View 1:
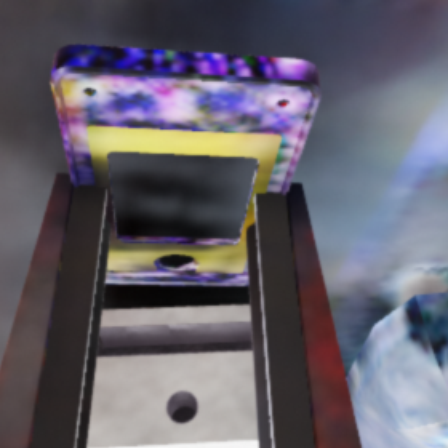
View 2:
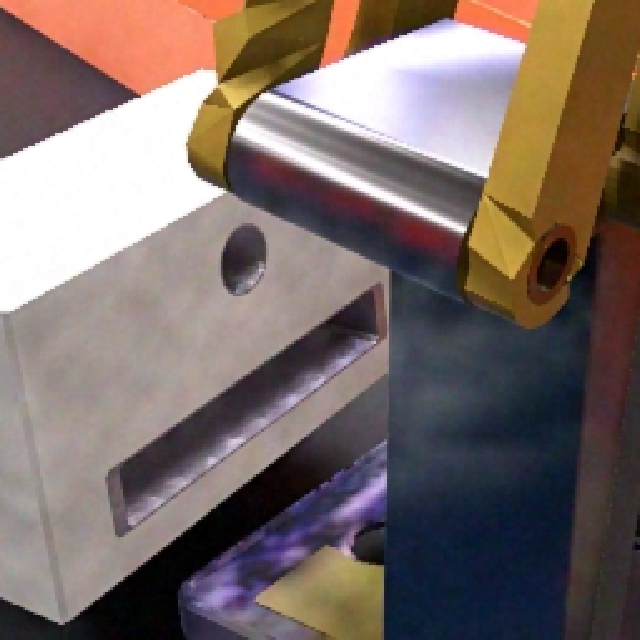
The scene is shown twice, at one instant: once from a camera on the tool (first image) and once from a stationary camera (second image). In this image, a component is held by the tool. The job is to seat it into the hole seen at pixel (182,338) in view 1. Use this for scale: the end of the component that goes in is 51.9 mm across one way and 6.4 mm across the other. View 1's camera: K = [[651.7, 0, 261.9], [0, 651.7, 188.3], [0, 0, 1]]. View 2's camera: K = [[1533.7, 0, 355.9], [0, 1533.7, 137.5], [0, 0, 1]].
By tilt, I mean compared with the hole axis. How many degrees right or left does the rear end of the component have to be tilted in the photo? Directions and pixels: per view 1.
4° left.
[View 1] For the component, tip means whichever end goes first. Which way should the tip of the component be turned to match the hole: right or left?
Right
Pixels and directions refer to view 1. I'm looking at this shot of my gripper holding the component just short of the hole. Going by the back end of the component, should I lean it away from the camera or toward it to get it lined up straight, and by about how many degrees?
Away from the camera, 2°
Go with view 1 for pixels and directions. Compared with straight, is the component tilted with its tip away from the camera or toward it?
It's tilted with its tip away from the camera.
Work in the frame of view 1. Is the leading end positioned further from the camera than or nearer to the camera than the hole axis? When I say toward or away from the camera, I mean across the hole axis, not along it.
Further
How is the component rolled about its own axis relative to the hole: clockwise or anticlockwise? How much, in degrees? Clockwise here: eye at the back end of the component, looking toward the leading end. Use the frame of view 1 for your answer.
1° clockwise
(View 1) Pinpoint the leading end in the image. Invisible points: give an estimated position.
[175, 276]
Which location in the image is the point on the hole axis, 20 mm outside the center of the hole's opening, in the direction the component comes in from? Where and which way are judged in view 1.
[179, 315]
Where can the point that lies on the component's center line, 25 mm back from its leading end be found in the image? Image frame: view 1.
[177, 243]
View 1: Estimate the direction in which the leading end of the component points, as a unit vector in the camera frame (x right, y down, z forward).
[-0.14, 0.50, 0.85]
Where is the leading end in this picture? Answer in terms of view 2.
[298, 519]
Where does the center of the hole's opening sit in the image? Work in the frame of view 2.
[262, 397]
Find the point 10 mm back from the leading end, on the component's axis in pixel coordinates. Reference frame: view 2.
[352, 540]
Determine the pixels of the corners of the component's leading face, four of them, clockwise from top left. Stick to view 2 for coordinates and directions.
[168, 587], [403, 424], [407, 461], [175, 629]
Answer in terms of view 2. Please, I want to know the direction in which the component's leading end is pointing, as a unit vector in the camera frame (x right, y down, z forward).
[-0.76, -0.13, 0.64]
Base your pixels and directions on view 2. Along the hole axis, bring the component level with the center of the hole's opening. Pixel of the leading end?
[288, 515]
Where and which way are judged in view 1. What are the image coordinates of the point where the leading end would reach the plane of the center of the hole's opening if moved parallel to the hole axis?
[175, 278]
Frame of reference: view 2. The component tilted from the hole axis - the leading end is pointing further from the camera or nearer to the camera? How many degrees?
4° further
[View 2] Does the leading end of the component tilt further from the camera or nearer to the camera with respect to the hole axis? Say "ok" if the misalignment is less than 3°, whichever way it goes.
Further
